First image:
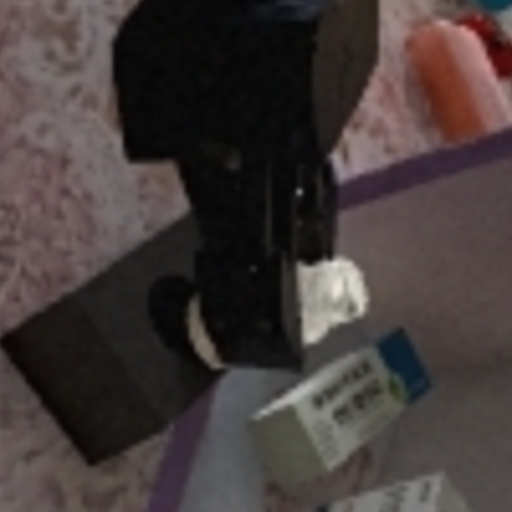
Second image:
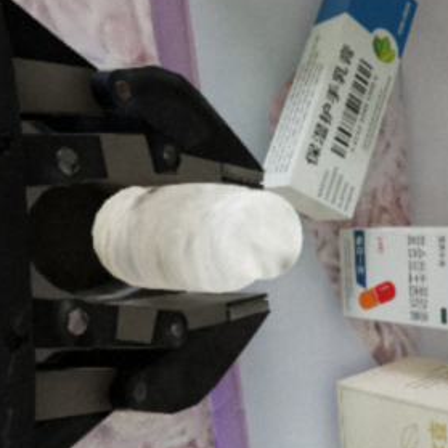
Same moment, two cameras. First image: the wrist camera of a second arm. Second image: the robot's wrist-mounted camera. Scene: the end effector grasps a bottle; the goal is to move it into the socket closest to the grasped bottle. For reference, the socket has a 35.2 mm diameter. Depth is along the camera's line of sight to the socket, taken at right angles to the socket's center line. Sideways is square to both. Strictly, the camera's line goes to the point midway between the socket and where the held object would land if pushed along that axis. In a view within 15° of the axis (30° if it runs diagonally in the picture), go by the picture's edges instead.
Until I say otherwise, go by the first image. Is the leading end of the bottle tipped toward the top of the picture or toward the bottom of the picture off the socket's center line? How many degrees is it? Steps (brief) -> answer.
Leading end at (209, 332)
50 mm back along its center line: (337, 291)
If it were straight, that would be at (324, 276)
The difference has a component of 18.7 px toward the bottom of the picture
At about 2.89 px/mm, that's 18.7 / 2.89 = 6.5 mm
Its back end leans asin(6.5 / 50) = 7° that way, so its leading end points toward the top of the picture
Final answer: 7° up

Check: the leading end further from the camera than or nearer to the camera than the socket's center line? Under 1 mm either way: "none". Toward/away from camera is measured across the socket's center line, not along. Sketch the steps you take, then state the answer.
The first image: leading end at (209, 332), socket at (185, 318)
The second image: leading end at (145, 236), socket at (103, 237)
Let g be the gap along the axis, d the offset away from the first image's camera, and s the offset downward in the first image
s ≈ 8.7 mm
In the first image it looks 4.9 mm out along the axis: 0.81 g + 0.58 d - 0.01 s = 4.9
In the second image it looks -0.3 mm across the axis (down is positive): -0.93 d + 0.37 s = -0.3
Solving: g = 3.4 mm, d = 3.8 mm
Final answer: Further

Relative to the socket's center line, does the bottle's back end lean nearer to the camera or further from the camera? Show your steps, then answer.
If it were straight, the bottle would be seen about 55° from end-on
It's seen about 59° from end-on
Its back end leans 59 - 55 = 4° further from the camera, so its leading end points nearer to the camera
Final answer: Further

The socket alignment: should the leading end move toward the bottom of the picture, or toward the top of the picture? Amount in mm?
8.7 mm up

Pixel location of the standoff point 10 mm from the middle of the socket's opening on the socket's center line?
(206, 306)

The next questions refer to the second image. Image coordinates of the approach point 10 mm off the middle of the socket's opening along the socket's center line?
(116, 237)

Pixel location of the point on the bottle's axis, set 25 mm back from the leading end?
(196, 236)

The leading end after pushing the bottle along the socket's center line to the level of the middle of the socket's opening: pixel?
(141, 236)

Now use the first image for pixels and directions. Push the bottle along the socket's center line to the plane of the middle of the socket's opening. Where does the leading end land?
(202, 335)
